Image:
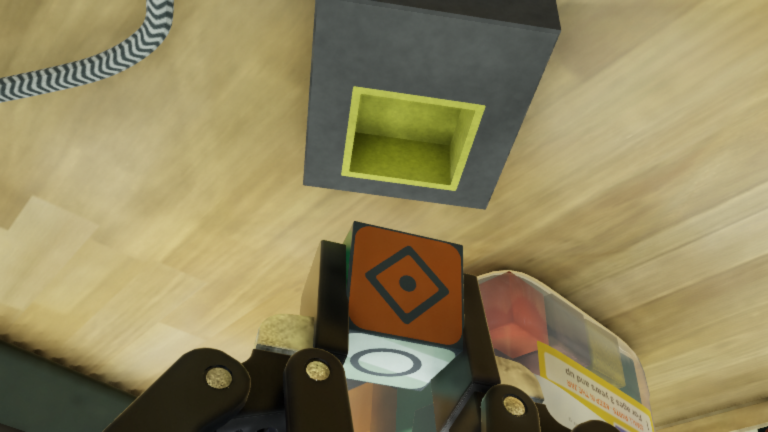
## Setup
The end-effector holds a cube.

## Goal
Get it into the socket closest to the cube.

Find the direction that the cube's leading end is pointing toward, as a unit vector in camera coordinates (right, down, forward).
[0.05, -0.82, 0.57]

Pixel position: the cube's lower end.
(391, 260)

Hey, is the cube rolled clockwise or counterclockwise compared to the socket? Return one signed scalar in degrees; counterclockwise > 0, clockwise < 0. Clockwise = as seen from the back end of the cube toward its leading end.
-10

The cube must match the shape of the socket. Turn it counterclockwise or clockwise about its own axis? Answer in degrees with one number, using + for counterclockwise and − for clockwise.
10

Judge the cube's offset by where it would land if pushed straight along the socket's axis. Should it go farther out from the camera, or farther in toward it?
Farther in toward the camera, 8 mm.

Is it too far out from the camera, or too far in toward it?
Too far out from the camera, 8 mm.

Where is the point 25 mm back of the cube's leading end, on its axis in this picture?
(386, 347)

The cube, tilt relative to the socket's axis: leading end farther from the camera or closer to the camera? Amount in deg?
Closer, 3°

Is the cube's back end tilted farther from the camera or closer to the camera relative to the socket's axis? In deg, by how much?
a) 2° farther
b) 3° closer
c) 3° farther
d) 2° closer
c

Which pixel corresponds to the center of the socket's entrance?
(408, 142)

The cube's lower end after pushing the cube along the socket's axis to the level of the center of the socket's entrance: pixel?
(397, 162)

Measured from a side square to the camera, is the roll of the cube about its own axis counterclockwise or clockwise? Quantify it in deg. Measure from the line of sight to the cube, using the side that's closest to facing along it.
Clockwise, 17°

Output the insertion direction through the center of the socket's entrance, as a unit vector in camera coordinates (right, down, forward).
[0.06, -0.78, 0.62]

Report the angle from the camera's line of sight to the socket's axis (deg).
45°

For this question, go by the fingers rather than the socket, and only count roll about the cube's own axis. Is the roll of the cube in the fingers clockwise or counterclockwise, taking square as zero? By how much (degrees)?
Counterclockwise, 1°

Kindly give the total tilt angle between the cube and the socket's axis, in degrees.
3°
